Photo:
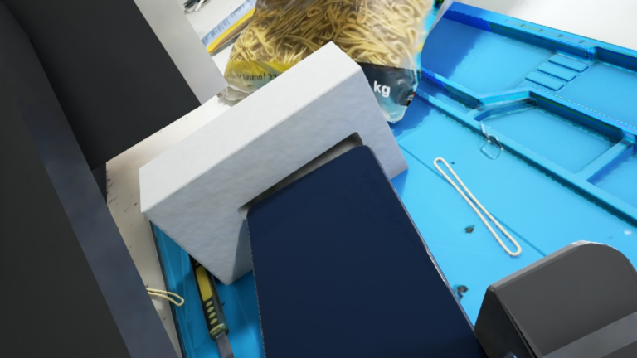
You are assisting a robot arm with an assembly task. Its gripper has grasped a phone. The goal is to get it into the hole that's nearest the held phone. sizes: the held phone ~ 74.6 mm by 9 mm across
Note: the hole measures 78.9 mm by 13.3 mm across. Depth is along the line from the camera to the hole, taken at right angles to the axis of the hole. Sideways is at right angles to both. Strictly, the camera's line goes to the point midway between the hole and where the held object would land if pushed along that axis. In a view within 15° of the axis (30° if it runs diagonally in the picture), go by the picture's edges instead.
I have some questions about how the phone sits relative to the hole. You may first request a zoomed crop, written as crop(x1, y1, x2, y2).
crop(170, 28, 500, 358)
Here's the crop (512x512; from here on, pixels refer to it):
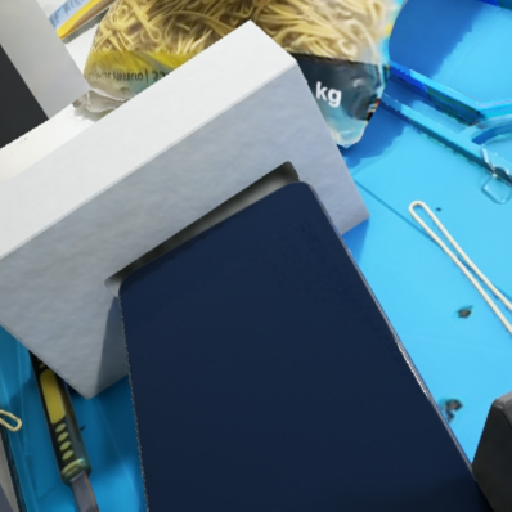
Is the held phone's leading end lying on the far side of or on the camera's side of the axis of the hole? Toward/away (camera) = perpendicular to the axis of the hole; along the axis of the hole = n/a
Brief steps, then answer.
Leading end at [213, 234], hole at [203, 233]
Gap along the axis ≈ 10.1 mm
Pushed straight in, it lands at [204, 218]
Its miss has a component of 12.1 px towards the camera
Scale that way ≈ 2.23 px/mm
Offset = 12.1 / 2.23 = 5.4 mm
Final answer: camera's side
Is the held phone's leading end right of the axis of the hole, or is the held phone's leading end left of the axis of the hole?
right
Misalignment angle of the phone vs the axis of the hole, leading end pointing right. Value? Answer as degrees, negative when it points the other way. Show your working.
Leading end at [213, 234]
50 mm back along its center line: [247, 337]
If it were straight, that would be at [267, 329]
The difference has a component of 21.4 px left
At about 3.5 px/mm, that's 21.4 / 3.5 = 6.1 mm
Its rear end leans asin(6.1 / 50) = 7° that way, so its leading end points right
Final answer: 7
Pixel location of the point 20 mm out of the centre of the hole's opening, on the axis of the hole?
[221, 265]
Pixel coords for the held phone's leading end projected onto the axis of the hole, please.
[212, 248]
